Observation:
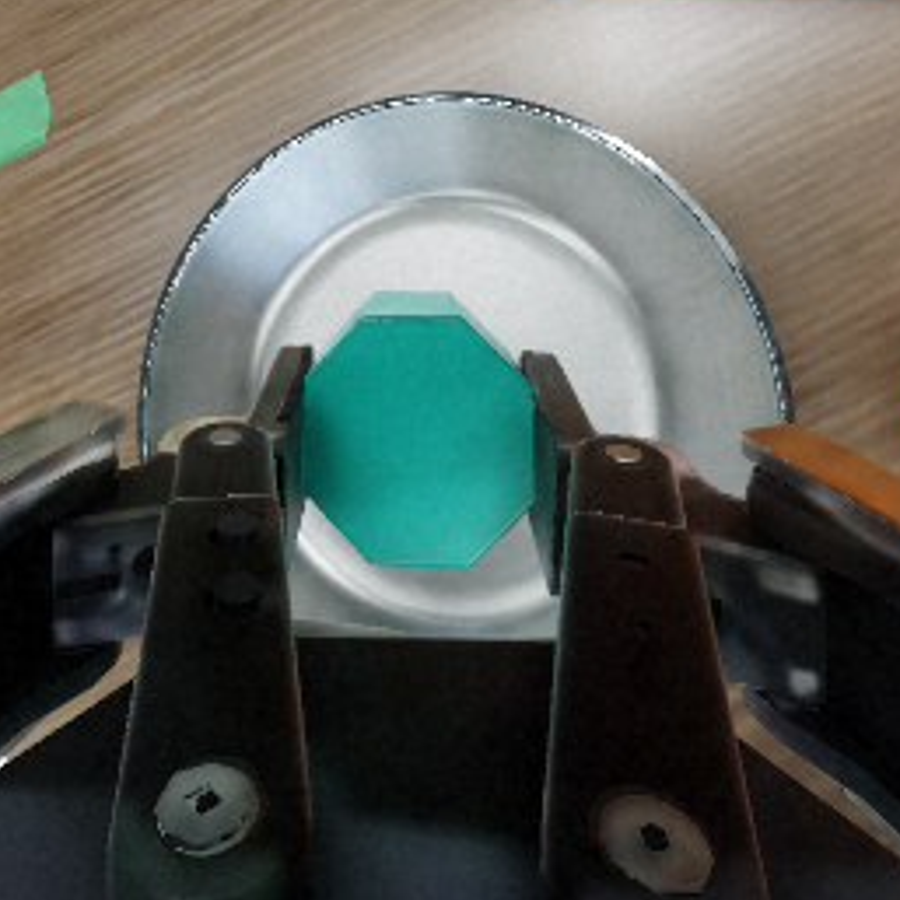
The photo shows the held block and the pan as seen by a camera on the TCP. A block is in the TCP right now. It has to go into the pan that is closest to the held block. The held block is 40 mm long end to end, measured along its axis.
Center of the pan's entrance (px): (433, 391)
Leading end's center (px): (416, 384)
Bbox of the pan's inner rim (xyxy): [149, 102, 778, 766]
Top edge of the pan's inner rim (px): (421, 103)
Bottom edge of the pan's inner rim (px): (449, 766)
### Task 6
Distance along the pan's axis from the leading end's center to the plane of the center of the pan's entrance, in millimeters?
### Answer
Hard to tell when looking along the axis: roughly 2 to 21 mm. A side view would settle it.
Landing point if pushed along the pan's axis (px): (422, 386)
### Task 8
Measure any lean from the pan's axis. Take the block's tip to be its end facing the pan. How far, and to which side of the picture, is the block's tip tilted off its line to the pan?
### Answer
8° to the left
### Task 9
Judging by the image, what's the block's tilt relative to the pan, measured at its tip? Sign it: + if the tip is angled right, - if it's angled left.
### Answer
-8°
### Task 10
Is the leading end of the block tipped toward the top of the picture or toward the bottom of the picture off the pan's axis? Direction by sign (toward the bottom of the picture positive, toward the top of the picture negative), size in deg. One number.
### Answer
-14
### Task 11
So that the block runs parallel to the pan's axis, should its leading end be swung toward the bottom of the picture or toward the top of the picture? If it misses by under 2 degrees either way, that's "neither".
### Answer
Down
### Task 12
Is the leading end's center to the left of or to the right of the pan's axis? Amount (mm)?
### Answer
2.3 mm left
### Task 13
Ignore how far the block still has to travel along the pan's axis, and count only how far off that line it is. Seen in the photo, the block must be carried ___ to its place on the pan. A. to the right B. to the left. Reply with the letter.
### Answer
A
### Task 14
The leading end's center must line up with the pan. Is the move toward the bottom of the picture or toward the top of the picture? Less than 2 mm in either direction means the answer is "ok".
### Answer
ok
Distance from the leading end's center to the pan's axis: 2.5 mm
